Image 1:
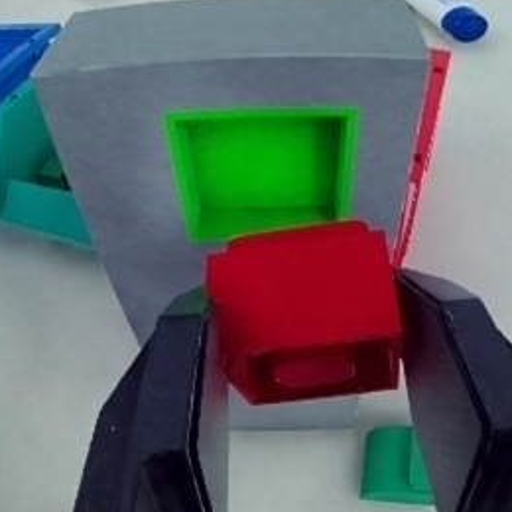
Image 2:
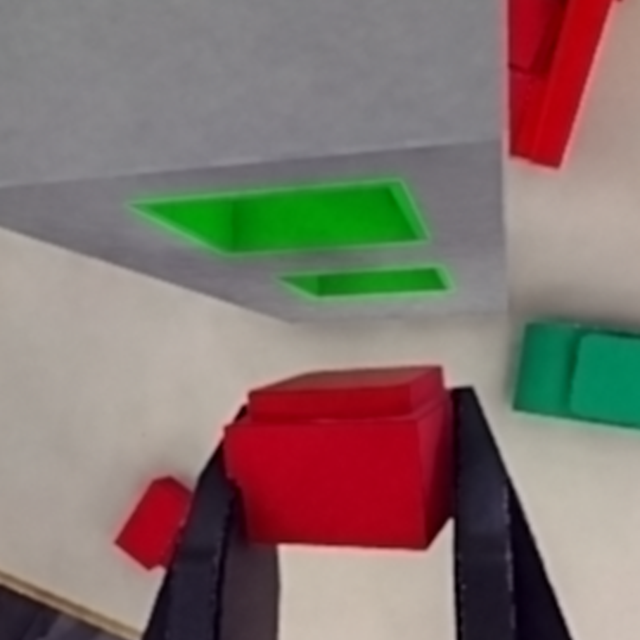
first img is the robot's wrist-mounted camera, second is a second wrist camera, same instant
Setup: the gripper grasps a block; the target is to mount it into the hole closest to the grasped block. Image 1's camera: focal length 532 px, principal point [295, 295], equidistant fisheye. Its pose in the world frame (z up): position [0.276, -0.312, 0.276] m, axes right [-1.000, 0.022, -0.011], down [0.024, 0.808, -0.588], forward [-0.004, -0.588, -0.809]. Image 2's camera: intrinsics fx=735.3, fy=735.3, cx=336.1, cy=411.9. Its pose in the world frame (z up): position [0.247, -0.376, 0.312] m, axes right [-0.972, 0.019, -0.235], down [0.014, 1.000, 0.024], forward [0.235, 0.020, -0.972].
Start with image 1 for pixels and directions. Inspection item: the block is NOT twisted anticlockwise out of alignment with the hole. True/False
False
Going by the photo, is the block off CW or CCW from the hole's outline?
It's off 10° CCW.
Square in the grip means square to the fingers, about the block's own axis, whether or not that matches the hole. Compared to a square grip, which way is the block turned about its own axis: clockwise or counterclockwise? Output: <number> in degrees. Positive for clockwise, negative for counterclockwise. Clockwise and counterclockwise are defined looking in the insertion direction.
-9
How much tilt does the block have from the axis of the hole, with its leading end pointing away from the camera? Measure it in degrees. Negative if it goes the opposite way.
-9
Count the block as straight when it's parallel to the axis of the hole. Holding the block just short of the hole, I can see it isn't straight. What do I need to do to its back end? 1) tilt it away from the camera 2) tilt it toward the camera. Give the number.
2
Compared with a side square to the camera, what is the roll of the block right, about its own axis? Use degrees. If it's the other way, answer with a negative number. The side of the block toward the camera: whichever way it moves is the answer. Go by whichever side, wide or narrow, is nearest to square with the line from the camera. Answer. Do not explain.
-6
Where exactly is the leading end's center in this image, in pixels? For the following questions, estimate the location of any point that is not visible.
[304, 263]
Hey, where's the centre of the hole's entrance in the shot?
[263, 180]
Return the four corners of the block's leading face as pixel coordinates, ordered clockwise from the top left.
[221, 237], [368, 215], [373, 285], [254, 300]
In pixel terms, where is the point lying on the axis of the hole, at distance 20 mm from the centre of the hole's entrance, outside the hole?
[262, 246]
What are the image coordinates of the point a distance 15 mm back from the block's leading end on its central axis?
[310, 333]
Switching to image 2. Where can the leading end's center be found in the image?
[348, 377]
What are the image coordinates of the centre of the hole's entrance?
[296, 224]
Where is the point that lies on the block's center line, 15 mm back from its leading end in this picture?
[357, 467]
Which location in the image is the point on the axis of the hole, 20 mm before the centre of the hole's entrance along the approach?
[298, 346]
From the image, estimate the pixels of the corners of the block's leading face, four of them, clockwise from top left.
[237, 393], [308, 370], [447, 362], [402, 385]
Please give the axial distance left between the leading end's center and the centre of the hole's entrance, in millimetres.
25
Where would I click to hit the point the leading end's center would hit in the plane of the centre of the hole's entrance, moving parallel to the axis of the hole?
[346, 220]
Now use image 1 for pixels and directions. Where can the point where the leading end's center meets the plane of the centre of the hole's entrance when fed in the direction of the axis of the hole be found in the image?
[301, 178]
